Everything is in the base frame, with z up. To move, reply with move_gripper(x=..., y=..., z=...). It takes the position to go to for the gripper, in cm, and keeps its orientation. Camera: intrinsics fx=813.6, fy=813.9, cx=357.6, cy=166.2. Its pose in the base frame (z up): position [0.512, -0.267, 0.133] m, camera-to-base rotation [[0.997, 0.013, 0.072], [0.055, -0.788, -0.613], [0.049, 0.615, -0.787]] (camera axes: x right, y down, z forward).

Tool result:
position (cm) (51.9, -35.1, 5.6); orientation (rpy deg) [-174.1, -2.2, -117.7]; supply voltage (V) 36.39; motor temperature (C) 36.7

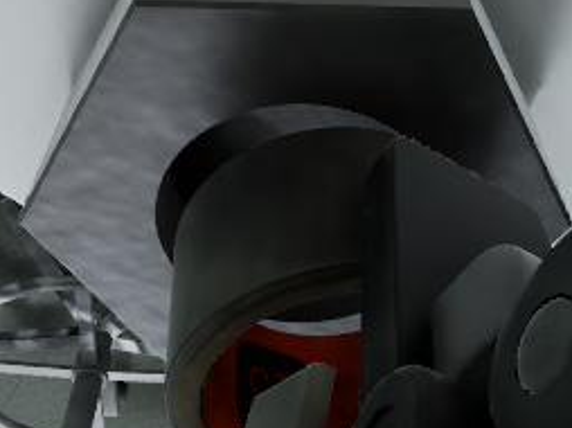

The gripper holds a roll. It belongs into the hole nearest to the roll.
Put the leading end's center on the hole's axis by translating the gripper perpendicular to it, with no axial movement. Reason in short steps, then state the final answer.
Now at (51.9, -35.1, 5.6)
Move by (-0.4, -0.4, 0.0)
x: 51.9 - 0.4 = 51.5
y: -35.1 - 0.4 = -35.5
z: 5.6 + 0.0 = 5.6
Answer: move_gripper(x=51.5, y=-35.5, z=5.6)
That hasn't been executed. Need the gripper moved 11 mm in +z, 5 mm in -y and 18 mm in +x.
move_gripper(x=53.7, y=-35.6, z=6.7)
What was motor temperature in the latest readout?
36.7 C
